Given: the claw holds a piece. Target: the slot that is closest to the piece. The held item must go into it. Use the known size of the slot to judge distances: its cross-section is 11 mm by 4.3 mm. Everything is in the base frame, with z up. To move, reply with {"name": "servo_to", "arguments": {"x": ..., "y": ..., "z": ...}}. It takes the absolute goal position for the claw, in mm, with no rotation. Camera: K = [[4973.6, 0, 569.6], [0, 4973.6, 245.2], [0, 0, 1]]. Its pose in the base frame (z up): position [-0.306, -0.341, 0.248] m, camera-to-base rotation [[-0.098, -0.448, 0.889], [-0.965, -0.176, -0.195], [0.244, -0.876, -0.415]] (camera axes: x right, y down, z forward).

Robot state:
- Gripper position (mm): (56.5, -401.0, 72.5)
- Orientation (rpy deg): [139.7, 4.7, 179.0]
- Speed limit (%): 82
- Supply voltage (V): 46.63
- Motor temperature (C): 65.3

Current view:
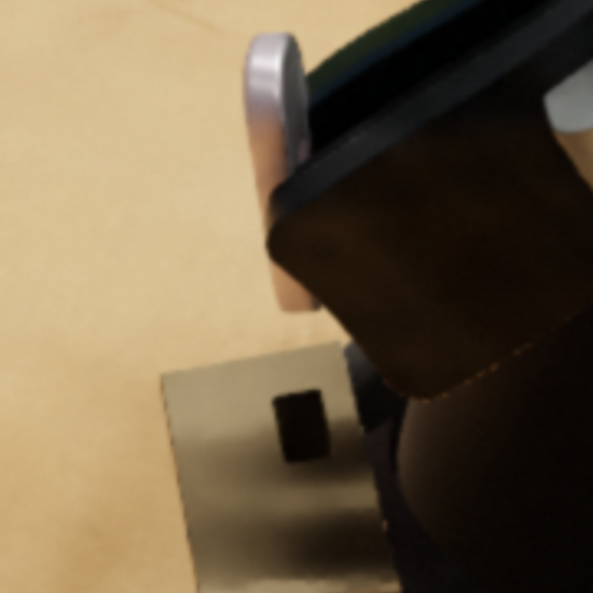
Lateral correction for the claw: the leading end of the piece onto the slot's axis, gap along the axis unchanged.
{"name": "servo_to", "arguments": {"x": 63.5, "y": -398.6, "z": 72.0}}
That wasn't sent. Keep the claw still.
{"name": "servo_to", "arguments": {"x": 56.5, "y": -401.0, "z": 72.5}}
